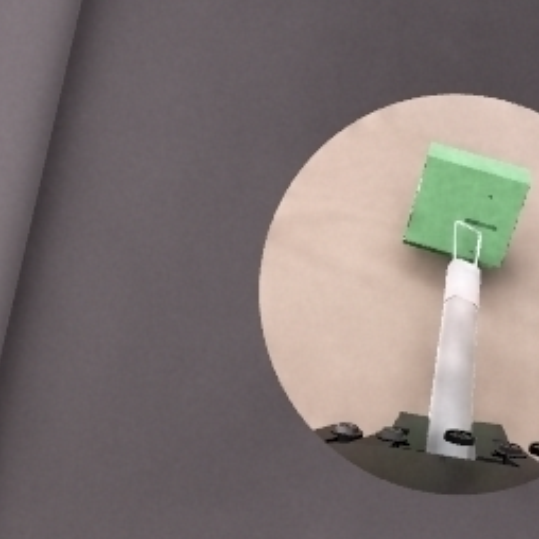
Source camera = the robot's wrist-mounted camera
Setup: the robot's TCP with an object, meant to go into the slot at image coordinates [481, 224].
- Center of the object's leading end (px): [468, 225]
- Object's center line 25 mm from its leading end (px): [464, 265]
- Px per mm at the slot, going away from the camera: 2.2
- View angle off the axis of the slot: 27°
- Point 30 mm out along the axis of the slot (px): [479, 261]
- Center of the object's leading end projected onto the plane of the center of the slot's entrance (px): [468, 224]
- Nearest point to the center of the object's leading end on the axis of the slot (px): [480, 226]

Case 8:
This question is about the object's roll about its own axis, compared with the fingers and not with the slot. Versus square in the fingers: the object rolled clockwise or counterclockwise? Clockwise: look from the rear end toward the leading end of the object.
Clockwise

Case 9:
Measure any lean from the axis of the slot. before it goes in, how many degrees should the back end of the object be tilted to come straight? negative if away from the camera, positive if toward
+9°

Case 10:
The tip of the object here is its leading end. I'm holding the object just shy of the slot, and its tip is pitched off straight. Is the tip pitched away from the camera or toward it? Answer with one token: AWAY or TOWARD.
TOWARD

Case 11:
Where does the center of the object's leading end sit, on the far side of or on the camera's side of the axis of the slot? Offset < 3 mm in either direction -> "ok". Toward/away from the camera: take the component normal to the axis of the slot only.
ok

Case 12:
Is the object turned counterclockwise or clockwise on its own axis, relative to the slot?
Clockwise

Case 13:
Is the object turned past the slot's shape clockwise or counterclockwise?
clockwise

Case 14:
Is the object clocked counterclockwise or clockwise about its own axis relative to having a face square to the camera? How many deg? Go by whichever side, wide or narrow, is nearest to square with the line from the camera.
26° clockwise
